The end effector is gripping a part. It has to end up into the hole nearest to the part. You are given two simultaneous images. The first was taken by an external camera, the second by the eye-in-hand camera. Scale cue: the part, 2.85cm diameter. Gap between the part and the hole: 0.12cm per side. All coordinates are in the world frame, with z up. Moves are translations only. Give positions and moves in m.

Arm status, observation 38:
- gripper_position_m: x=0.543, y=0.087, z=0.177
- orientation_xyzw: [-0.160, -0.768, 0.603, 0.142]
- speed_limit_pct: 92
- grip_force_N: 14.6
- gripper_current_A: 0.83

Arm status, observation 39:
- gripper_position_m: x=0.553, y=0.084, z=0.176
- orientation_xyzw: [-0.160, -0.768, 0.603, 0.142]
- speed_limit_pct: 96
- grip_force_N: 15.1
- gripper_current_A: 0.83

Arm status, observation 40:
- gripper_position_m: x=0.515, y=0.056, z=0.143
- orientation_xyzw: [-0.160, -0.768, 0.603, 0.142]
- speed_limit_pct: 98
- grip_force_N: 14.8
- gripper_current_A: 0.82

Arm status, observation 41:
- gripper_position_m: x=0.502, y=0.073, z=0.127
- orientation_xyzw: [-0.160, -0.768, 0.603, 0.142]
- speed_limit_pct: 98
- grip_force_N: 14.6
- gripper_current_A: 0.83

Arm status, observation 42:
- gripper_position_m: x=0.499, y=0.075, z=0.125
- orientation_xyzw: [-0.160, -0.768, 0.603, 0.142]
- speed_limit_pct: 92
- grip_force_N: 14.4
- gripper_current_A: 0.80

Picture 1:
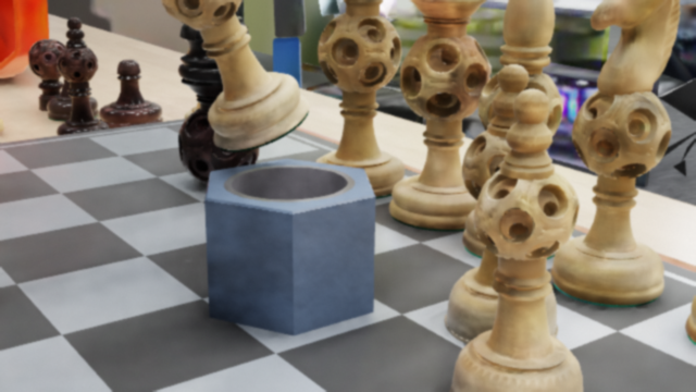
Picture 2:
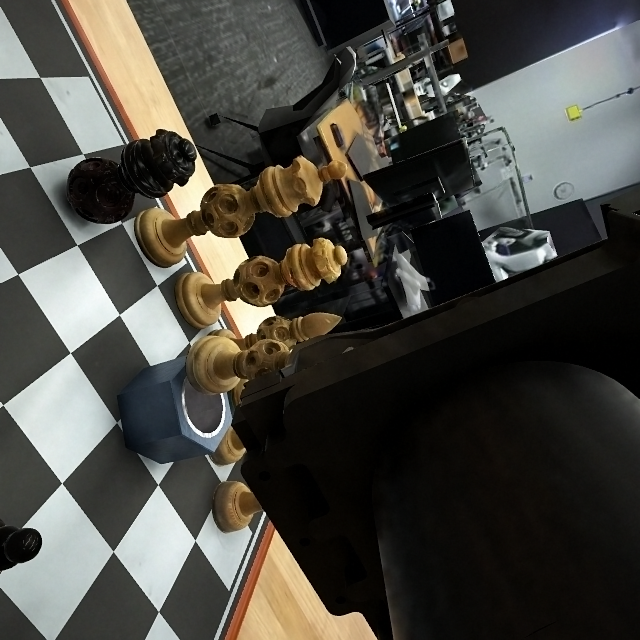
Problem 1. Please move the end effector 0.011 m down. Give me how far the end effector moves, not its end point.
x=0.000, y=0.000, z=-0.011
